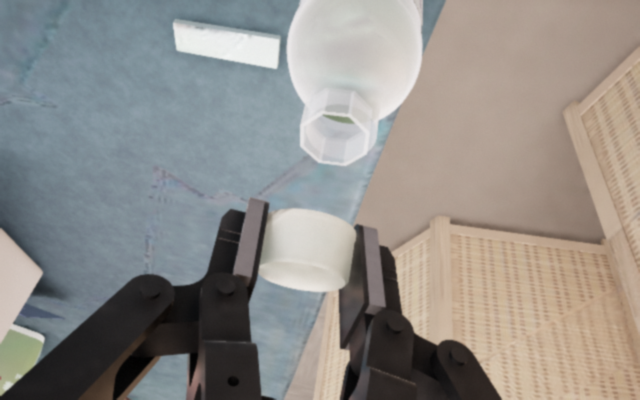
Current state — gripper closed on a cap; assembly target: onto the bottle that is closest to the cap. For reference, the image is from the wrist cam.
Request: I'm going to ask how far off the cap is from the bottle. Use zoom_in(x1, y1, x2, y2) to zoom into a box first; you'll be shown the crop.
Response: zoom_in(170, 70, 460, 360)
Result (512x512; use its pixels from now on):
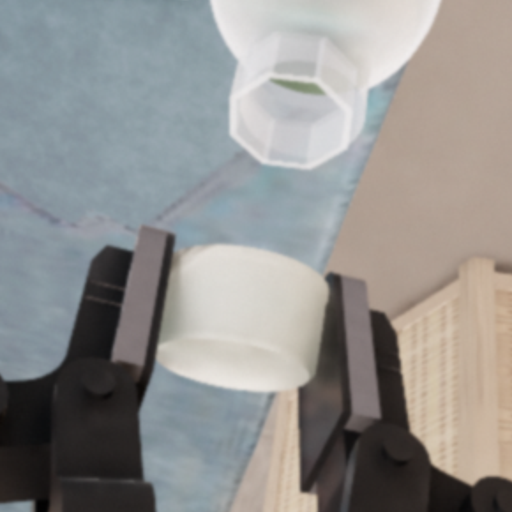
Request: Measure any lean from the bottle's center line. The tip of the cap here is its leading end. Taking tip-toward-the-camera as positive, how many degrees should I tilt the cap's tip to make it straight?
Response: -17 degrees
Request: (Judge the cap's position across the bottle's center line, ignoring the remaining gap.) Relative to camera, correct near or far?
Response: Near
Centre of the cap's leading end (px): [245, 280]
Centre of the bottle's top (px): [290, 123]
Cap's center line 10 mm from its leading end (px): [237, 330]
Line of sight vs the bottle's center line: 41°
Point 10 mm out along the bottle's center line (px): [284, 156]
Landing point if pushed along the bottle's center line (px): [266, 167]
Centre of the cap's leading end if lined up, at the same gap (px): [270, 237]
